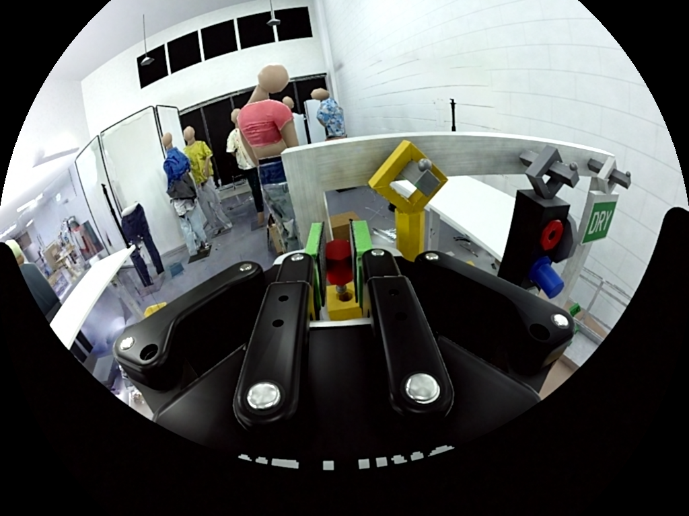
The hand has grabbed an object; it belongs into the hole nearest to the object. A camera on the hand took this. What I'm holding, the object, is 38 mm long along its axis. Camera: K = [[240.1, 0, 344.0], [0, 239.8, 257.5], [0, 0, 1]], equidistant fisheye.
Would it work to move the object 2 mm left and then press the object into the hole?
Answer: Not yet. That move goes the wrong way. Tilt the object's tail end 4° left and 11° away from the camera, pivoting on its bottom. Shift the object 2 mm right. Then slide it straight in.
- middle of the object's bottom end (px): (341, 292)
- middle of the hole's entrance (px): (345, 295)
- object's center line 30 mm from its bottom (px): (338, 259)
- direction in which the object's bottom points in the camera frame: [0.05, 0.71, 0.71]
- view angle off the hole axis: 47°
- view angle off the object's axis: 37°
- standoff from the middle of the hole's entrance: 3 mm
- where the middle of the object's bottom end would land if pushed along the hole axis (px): (342, 295)
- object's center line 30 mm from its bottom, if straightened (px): (334, 253)
